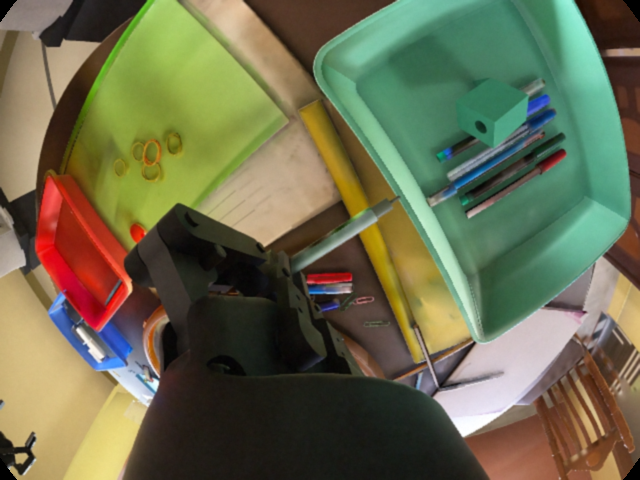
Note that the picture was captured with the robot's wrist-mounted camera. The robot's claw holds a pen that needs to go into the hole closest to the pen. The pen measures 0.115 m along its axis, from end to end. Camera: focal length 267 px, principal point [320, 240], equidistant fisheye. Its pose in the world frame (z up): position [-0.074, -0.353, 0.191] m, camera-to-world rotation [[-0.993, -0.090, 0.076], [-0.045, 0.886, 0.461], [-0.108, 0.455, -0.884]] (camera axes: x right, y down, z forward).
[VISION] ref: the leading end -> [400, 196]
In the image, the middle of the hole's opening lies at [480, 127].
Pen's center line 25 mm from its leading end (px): [364, 219]
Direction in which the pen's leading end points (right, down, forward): [0.82, -0.53, -0.23]
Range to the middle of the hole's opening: 19.6 cm
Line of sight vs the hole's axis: 52°

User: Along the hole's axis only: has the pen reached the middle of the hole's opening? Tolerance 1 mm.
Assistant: No
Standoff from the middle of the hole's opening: 79.3 mm
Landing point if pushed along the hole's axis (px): [485, 129]

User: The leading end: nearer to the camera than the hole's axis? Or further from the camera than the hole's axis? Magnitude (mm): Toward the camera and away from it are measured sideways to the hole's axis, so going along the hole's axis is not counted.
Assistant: 3.4 mm nearer

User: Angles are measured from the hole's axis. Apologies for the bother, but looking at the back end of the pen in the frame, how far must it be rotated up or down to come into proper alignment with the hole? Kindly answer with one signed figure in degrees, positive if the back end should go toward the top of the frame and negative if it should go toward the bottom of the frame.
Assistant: -4°

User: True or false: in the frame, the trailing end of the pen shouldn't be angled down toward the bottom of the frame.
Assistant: False

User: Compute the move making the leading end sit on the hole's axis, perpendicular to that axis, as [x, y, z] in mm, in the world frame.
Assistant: [2.1, -0.6, -4.1]

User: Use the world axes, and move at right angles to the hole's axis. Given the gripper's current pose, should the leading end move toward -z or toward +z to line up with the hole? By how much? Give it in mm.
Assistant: 4.1 mm -z

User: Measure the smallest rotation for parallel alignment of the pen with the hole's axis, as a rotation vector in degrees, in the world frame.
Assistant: [6, -8, 1]

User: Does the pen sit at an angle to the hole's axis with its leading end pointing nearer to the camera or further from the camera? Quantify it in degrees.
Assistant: 9° nearer

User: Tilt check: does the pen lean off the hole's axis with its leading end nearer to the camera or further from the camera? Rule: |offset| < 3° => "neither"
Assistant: Nearer

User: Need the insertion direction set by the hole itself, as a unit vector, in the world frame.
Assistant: [-0.74, -0.60, -0.30]

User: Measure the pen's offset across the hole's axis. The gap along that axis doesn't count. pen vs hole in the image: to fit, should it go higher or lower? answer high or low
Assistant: high
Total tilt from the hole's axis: 10°
